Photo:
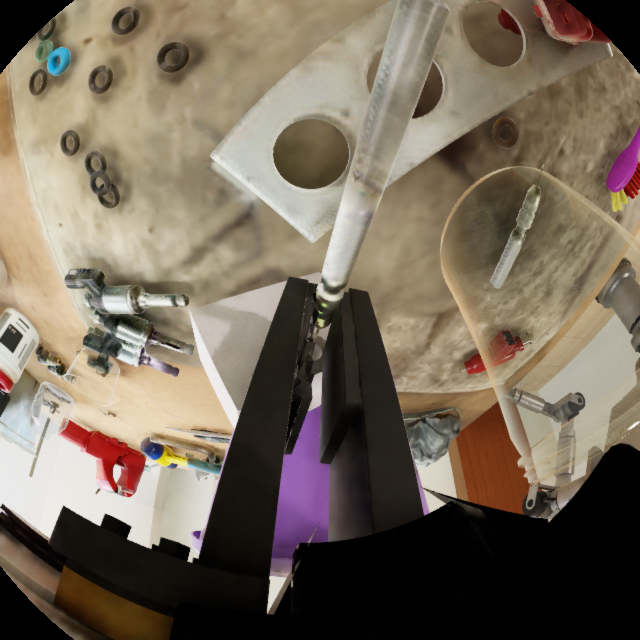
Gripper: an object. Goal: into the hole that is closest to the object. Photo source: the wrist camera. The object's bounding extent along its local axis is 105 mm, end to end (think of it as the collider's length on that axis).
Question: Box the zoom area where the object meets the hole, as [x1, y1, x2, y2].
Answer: [270, 250, 390, 370]
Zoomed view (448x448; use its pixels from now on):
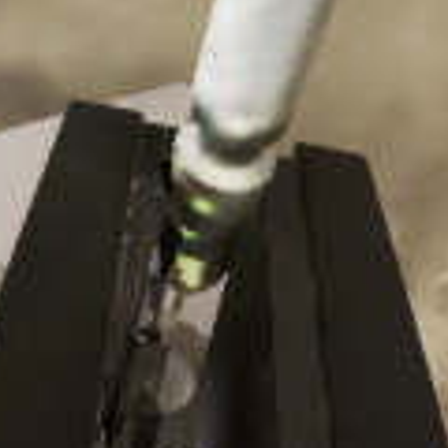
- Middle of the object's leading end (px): [167, 332]
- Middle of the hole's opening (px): [155, 379]
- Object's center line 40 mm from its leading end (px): [248, 88]
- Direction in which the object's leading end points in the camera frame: [-0.16, 0.49, 0.85]
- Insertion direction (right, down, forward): [-0.19, 0.68, 0.71]
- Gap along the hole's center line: 0.22 cm
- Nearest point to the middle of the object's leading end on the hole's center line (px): [159, 366]
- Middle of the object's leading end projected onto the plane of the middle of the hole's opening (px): [163, 346]
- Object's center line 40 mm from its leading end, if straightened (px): [258, 7]

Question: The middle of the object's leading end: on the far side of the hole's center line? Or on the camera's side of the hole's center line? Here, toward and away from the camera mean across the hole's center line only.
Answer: Far side

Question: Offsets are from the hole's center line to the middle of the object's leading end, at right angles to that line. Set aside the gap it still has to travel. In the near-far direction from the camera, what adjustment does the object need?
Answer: Move it nearer the camera.

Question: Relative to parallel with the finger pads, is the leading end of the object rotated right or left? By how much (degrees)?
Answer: 0°

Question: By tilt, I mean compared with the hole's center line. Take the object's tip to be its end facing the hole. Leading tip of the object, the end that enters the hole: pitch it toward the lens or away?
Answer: Toward the lens

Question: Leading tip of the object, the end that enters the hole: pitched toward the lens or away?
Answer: Away
